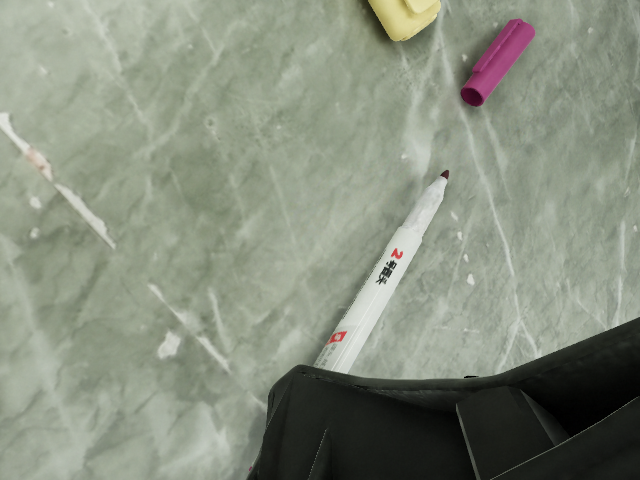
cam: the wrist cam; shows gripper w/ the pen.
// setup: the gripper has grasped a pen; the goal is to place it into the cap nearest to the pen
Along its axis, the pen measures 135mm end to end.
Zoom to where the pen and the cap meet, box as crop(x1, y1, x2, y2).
crop(390, 60, 570, 240)
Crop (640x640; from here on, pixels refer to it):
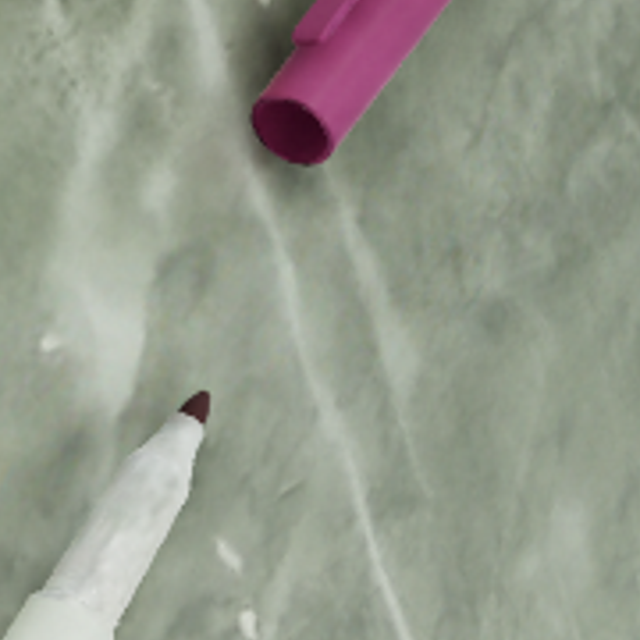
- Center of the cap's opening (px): (290, 131)
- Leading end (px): (206, 392)
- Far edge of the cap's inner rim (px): (276, 152)
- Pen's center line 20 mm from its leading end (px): (131, 518)
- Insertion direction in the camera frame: [0.60, -0.77, 0.20]
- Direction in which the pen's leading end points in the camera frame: [0.52, -0.75, 0.41]
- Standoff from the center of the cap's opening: 33 mm
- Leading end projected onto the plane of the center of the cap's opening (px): (359, 185)
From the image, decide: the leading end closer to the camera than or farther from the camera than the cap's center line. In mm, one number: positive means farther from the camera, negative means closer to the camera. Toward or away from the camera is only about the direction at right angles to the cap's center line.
1
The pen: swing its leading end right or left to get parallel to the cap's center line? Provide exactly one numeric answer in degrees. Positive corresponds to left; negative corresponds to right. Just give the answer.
-4
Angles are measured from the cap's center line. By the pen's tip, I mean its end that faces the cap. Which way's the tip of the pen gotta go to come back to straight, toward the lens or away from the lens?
Toward
